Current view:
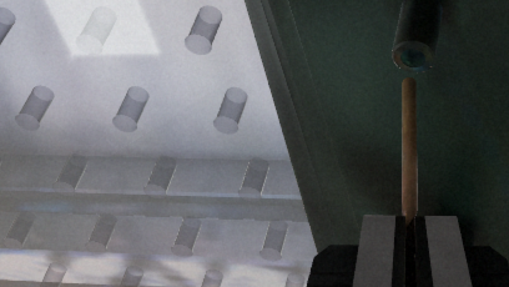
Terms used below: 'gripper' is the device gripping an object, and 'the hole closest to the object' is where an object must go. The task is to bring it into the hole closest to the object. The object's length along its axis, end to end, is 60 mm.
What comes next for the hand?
Tilt the object's back end 8 degrees left and 2 degrees towards the camera, pivoting on its leading end. Then guide it straight in.
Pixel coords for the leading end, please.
(409, 81)
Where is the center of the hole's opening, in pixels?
(413, 58)
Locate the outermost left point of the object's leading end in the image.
(402, 80)
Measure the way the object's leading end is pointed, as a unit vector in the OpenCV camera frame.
[0.00, -0.73, 0.69]
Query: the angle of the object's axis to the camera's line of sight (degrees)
47 degrees
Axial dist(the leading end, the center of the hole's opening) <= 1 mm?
No
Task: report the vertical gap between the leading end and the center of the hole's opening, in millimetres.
6.1 mm
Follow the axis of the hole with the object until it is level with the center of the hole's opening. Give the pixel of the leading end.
(413, 58)
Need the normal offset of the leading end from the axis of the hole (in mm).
0.1 mm
